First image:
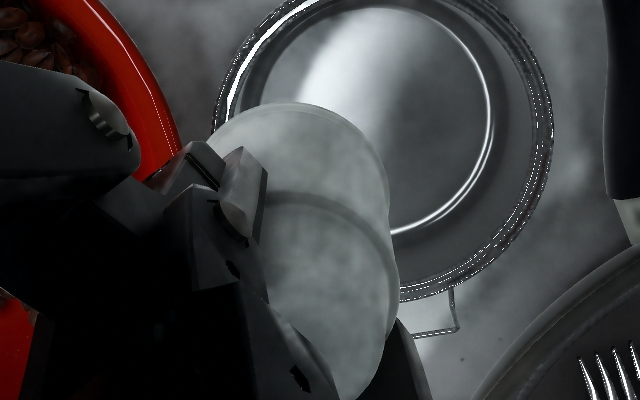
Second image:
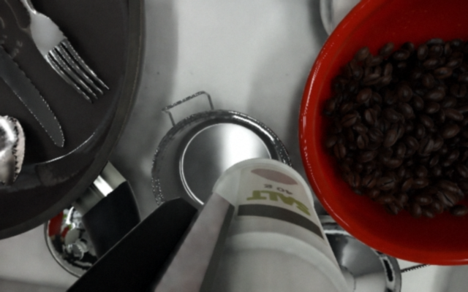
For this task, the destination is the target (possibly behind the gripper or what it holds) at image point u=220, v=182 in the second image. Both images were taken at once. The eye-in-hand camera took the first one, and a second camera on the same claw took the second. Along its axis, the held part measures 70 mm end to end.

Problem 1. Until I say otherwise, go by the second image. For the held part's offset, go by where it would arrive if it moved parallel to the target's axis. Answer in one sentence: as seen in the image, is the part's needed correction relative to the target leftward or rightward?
Its needed correction is leftward.
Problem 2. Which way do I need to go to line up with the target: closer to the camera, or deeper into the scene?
Deeper into the scene.
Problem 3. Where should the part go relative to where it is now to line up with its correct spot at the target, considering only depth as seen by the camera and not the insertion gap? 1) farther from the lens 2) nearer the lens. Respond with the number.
1
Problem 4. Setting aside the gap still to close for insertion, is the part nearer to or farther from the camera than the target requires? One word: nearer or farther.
nearer
